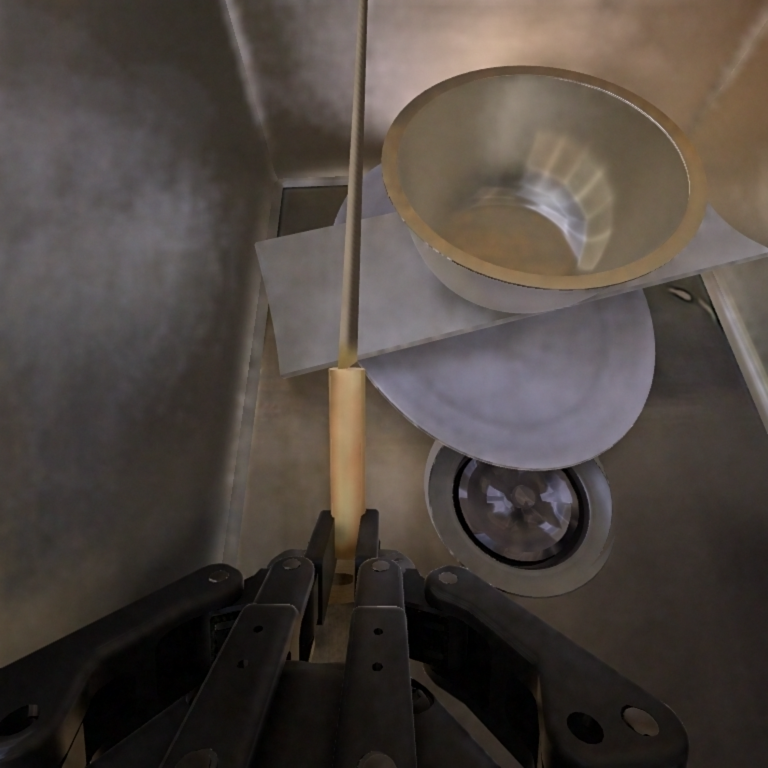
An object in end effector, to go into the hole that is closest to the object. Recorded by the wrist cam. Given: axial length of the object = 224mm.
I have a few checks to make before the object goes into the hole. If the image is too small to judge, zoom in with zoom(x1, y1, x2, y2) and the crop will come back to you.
zoom(230, 400, 420, 590)
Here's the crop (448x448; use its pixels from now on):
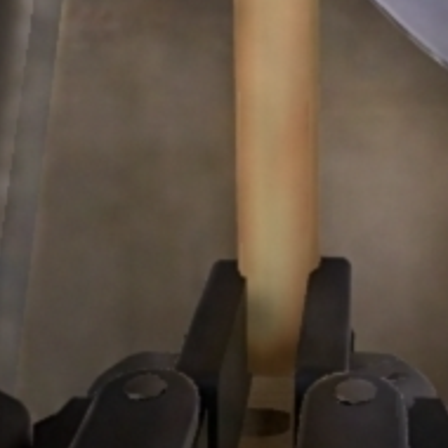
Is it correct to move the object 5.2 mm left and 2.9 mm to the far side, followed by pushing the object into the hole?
No. Tilt the object's rear end 14 degrees to the far side, pivoting on its leading end. Then make that move, and guide it straight in.
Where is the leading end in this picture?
(279, 358)
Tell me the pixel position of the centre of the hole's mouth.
(247, 422)
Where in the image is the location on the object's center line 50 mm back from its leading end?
(284, 59)
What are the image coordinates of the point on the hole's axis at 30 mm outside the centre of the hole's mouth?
(249, 235)
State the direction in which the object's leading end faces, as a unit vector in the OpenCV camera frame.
[-0.03, 0.99, 0.15]
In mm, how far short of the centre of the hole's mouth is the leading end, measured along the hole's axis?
10.8 mm
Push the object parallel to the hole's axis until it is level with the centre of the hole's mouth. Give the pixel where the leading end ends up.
(279, 427)
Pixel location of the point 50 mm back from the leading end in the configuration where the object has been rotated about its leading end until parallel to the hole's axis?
(282, 50)
